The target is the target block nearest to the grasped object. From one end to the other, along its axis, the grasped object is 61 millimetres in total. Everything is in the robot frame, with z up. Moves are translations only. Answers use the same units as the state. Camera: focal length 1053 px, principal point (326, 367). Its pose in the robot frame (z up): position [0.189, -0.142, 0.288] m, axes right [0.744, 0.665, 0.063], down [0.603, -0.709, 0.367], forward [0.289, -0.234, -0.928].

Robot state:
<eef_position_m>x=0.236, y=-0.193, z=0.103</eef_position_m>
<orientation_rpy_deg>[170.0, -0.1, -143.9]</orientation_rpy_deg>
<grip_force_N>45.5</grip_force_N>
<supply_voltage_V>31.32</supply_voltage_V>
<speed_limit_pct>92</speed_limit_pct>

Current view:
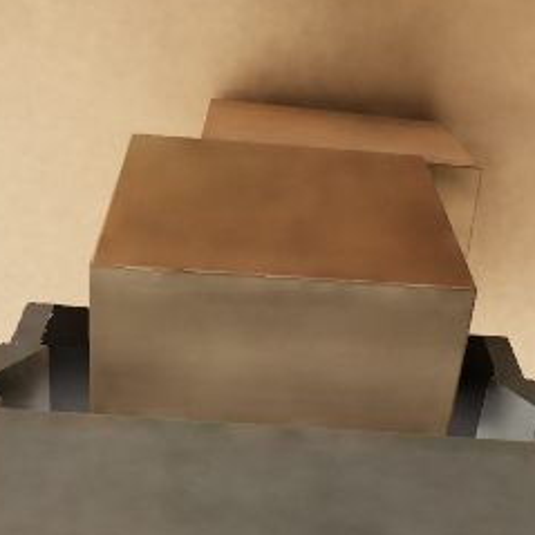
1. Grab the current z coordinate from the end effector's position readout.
0.103 m
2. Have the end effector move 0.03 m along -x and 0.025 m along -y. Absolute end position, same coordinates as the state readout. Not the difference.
x=0.206, y=-0.218, z=0.103
